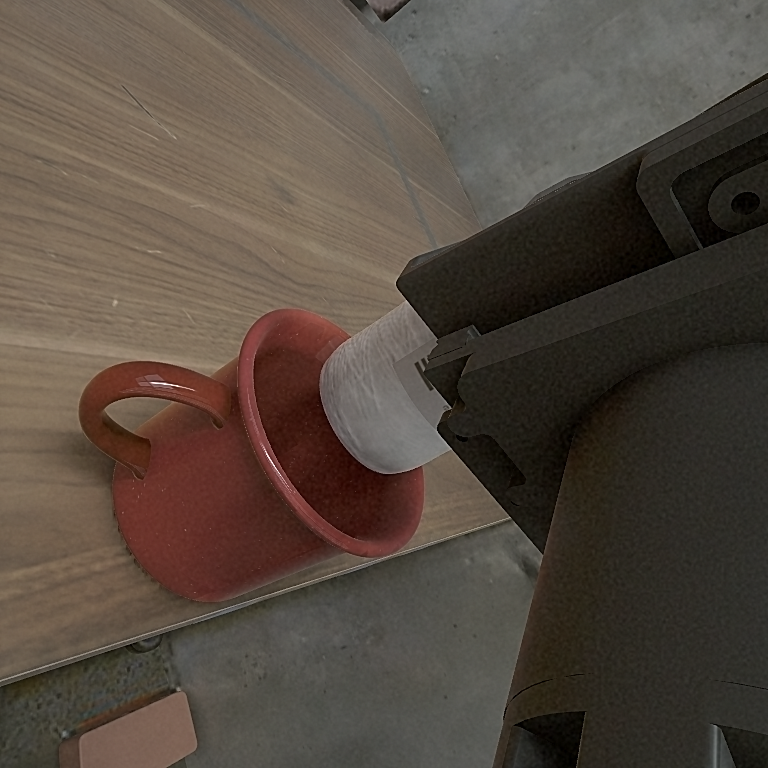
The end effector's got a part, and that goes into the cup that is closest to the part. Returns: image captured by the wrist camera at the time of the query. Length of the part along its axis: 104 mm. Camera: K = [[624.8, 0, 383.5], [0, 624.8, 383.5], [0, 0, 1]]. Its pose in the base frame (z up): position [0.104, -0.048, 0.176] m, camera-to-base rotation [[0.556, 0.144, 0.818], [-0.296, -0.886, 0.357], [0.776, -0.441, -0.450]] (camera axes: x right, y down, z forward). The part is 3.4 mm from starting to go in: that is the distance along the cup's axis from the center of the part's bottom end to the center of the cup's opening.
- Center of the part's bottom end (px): (355, 418)
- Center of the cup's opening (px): (347, 423)
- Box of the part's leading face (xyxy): [316, 367, 391, 473]
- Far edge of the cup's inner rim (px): (395, 396)
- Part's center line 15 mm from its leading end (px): (389, 398)
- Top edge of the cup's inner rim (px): (288, 315)
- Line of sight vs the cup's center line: 58.6°
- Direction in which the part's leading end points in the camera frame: [-0.79, 0.48, 0.39]
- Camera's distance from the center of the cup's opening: 22.1 cm
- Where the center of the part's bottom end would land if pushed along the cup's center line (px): (348, 422)
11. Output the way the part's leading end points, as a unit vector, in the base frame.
[-0.06, -0.05, -1.00]
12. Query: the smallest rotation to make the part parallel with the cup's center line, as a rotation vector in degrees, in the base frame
[3, -3, 0]
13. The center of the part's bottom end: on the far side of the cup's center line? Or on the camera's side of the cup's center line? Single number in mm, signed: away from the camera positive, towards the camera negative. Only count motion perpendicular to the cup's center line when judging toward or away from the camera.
0.6
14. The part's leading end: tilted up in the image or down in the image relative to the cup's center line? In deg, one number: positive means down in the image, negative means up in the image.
1.4
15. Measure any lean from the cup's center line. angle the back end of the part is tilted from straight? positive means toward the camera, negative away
-4.0°
